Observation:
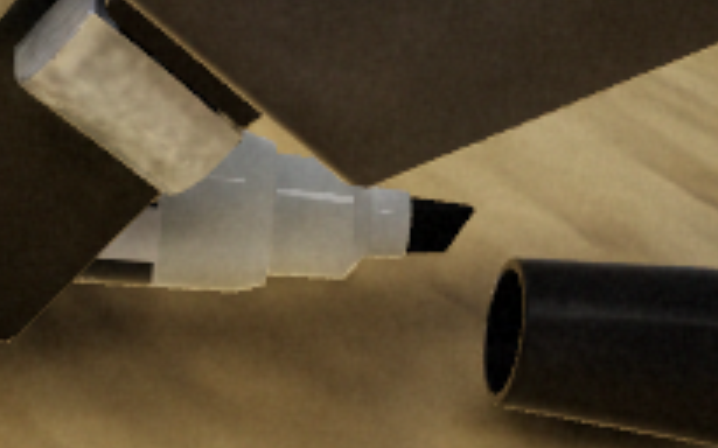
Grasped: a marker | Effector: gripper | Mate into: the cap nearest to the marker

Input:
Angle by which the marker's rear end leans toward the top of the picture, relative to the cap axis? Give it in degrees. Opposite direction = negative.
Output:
-2
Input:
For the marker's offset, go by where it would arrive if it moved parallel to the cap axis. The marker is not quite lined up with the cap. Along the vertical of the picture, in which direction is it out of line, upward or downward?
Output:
Upward
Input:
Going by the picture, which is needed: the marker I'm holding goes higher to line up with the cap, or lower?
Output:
lower
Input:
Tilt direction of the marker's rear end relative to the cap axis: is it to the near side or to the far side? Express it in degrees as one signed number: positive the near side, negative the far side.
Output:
-2
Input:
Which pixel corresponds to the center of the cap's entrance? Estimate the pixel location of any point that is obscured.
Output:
(503, 331)
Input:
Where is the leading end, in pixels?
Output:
(471, 221)
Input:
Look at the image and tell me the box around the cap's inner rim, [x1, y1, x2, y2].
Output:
[485, 268, 522, 394]
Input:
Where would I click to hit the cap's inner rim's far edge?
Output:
(487, 327)
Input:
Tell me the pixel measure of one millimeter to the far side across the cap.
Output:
2.6
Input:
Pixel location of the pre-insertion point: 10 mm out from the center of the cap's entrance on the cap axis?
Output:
(408, 319)
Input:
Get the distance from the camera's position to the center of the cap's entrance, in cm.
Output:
17.1 cm
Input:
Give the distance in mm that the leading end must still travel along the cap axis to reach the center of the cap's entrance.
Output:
5 mm
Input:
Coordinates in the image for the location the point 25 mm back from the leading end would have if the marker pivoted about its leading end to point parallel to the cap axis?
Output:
(229, 191)
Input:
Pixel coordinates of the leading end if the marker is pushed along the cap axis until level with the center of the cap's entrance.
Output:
(516, 227)
